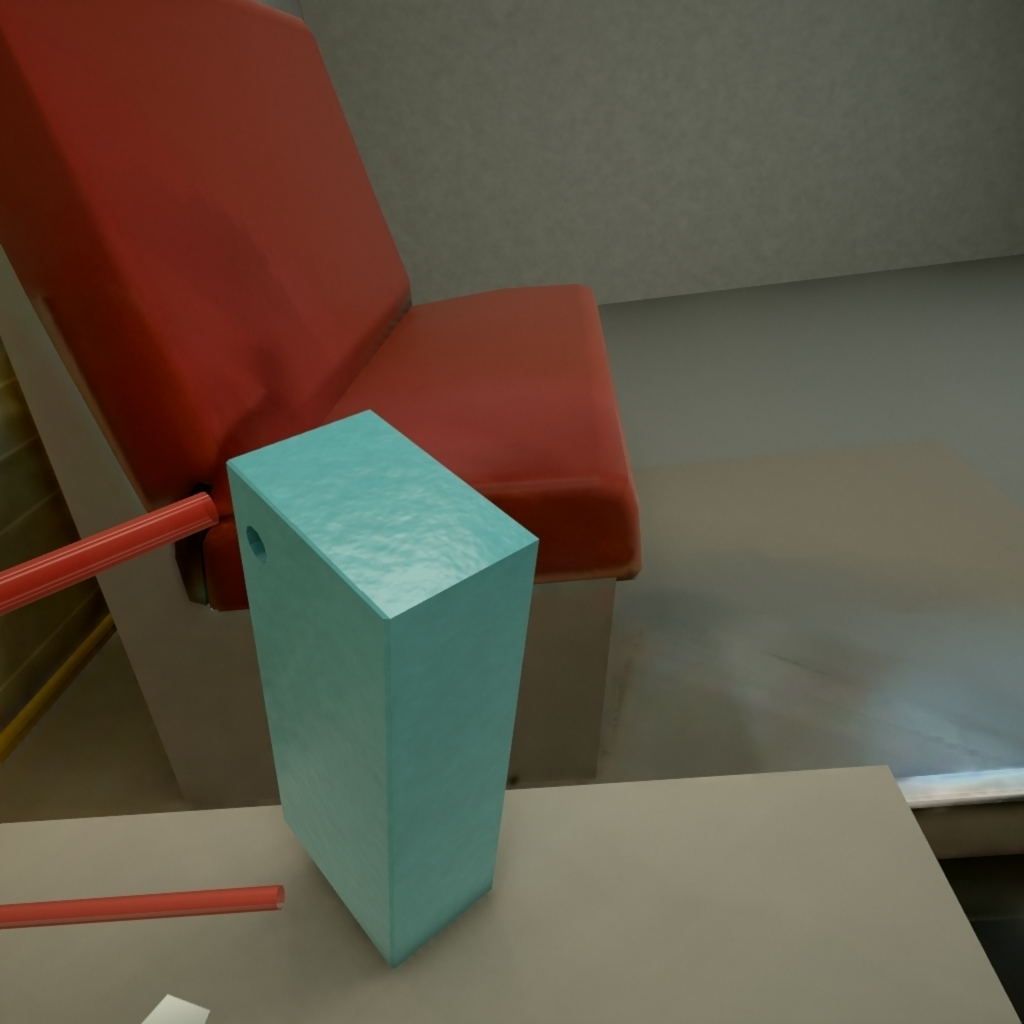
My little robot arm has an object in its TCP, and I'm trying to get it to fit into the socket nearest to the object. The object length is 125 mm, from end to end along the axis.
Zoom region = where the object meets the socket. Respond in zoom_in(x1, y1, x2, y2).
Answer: zoom_in(0, 310, 290, 600)
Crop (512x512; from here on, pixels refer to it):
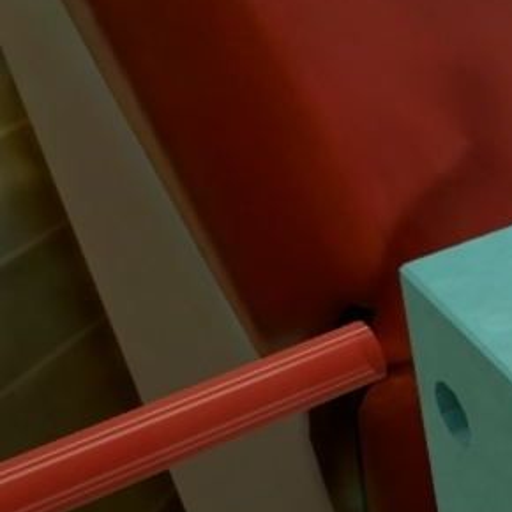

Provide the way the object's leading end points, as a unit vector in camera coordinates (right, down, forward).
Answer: [0.72, -0.39, 0.57]

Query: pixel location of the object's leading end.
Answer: (370, 348)

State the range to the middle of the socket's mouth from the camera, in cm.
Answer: 14.5 cm

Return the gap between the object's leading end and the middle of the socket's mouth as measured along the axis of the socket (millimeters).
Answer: 6.0

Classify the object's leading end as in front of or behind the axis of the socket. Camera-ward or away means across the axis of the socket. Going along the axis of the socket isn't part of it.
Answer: In front

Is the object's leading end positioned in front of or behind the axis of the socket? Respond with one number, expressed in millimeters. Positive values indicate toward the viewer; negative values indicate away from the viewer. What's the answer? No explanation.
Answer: 5.2

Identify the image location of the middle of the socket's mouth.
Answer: (452, 414)

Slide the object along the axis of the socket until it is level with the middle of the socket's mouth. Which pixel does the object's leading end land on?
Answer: (432, 324)
